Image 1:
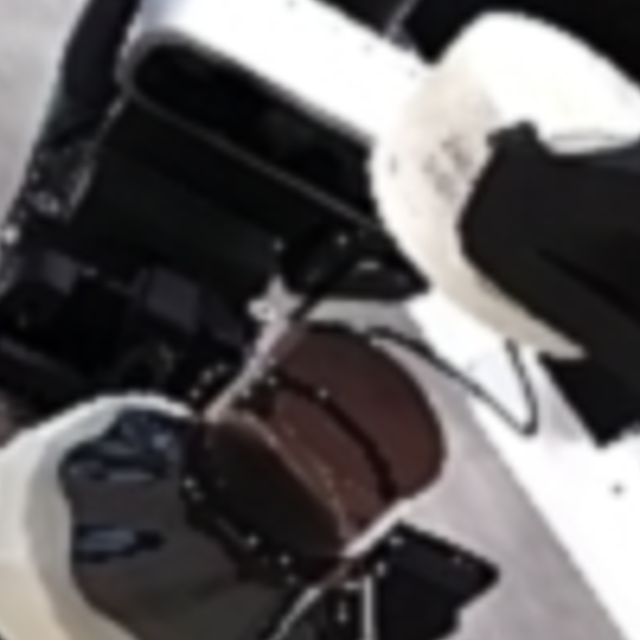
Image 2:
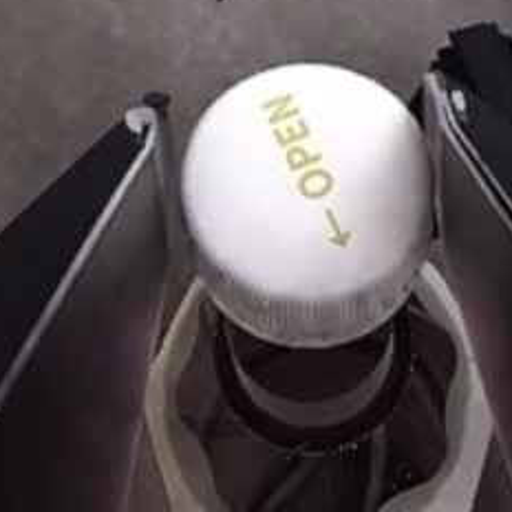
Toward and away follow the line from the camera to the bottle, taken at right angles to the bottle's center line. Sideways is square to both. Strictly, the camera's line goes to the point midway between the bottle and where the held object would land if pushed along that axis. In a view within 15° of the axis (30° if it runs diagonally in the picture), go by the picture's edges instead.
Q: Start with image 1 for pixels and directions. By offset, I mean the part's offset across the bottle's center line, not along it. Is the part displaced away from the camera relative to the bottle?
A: Yes

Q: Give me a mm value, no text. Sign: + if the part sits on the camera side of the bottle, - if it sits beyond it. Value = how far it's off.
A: -0.9

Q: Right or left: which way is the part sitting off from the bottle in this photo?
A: left

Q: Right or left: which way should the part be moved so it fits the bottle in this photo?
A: right

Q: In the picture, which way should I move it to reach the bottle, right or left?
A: right
